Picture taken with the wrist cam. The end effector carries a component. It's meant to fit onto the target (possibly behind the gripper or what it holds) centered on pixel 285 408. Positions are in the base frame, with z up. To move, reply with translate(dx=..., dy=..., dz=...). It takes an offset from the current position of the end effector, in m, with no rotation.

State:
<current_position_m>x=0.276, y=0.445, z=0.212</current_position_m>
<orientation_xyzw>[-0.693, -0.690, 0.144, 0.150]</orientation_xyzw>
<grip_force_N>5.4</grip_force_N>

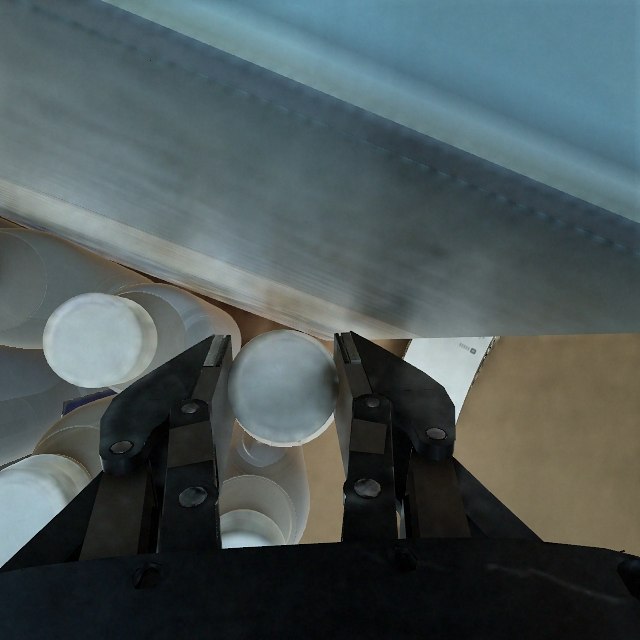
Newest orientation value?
[-0.693, -0.690, 0.144, 0.150]
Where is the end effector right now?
x=0.276, y=0.445, z=0.212
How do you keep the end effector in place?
translate(dx=0.000, dy=0.000, dz=0.000)
